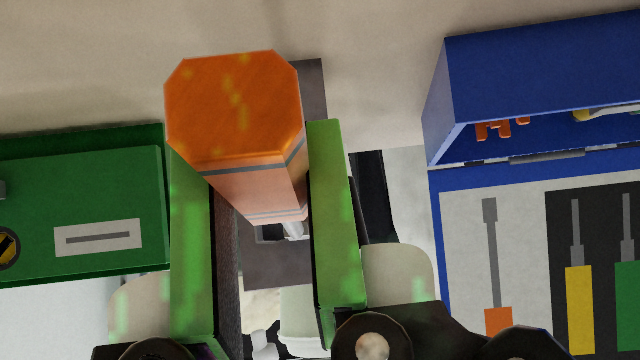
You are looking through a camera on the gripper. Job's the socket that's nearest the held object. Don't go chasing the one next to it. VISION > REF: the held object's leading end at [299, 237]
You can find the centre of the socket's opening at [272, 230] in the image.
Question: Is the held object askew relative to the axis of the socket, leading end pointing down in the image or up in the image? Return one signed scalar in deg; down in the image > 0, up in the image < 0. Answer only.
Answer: 7
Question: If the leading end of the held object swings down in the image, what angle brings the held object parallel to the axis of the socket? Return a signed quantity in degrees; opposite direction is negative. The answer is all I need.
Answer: -7
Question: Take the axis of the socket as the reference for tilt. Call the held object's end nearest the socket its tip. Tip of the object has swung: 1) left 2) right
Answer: 2
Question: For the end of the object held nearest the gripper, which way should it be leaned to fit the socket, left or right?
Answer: right
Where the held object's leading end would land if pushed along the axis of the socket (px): [299, 237]
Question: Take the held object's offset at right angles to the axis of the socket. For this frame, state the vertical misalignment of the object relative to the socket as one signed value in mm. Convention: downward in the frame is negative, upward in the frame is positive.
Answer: -3 mm
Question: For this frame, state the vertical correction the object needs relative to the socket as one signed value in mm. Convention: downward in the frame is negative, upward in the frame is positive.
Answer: +3 mm
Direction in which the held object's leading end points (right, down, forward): [0.02, 0.20, 0.98]
